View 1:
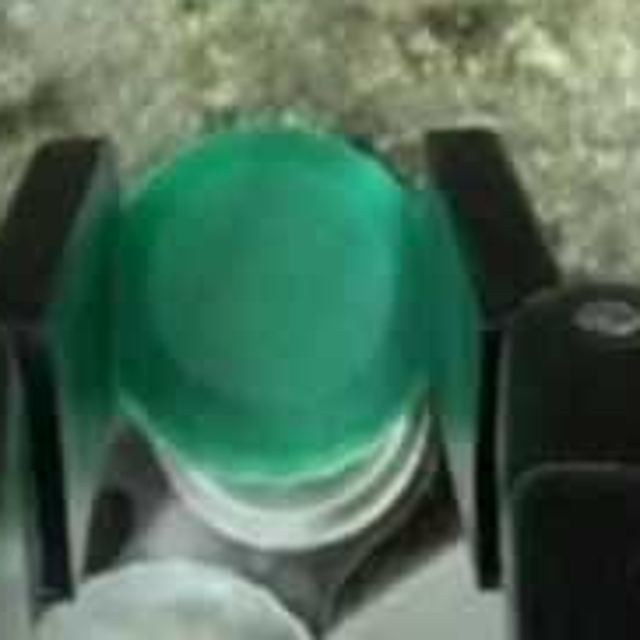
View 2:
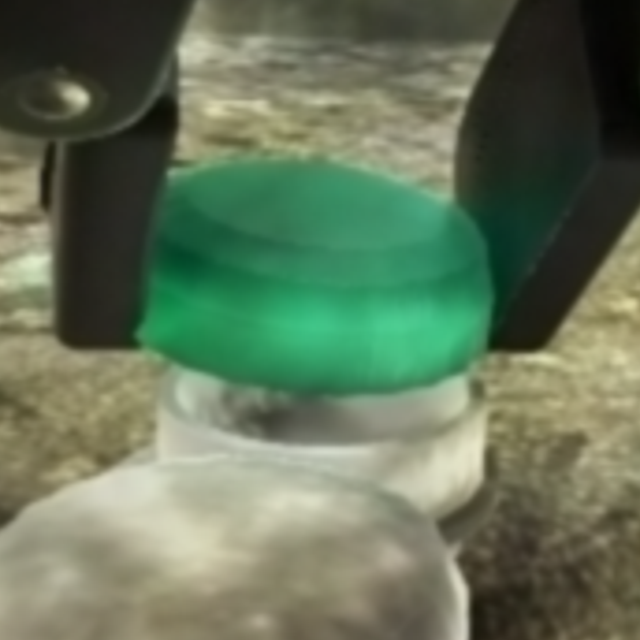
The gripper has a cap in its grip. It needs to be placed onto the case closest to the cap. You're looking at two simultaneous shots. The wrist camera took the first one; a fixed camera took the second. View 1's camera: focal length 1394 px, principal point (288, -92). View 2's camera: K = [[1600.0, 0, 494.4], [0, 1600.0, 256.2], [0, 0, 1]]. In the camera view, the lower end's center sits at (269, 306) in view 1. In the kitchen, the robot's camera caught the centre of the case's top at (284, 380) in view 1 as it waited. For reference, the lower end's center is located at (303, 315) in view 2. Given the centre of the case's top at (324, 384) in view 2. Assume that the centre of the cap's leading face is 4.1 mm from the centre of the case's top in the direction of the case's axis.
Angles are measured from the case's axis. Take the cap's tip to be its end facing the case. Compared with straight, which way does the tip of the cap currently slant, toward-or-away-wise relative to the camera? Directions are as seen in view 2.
Away from the camera
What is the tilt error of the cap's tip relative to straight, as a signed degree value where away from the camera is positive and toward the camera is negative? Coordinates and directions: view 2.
+3°
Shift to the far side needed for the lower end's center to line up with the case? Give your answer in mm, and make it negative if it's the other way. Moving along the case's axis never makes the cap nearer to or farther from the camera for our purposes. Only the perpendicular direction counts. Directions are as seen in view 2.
-5.5
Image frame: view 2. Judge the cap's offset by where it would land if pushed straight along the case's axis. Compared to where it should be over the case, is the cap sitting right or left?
left
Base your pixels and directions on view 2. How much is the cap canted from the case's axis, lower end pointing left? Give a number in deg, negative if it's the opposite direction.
+6
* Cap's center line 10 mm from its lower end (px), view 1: (269, 276)
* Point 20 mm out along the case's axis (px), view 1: (264, 310)
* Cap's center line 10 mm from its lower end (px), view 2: (316, 204)
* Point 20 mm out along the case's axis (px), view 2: (327, 149)
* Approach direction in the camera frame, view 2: [-0.05, 0.95, 0.30]
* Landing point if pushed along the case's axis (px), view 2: (302, 360)
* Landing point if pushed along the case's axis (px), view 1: (273, 320)
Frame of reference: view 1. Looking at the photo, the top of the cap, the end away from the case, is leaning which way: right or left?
right
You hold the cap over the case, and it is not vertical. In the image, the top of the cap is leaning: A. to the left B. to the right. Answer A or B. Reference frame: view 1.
B
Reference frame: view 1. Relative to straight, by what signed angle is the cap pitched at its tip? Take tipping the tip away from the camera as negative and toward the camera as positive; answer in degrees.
-5°
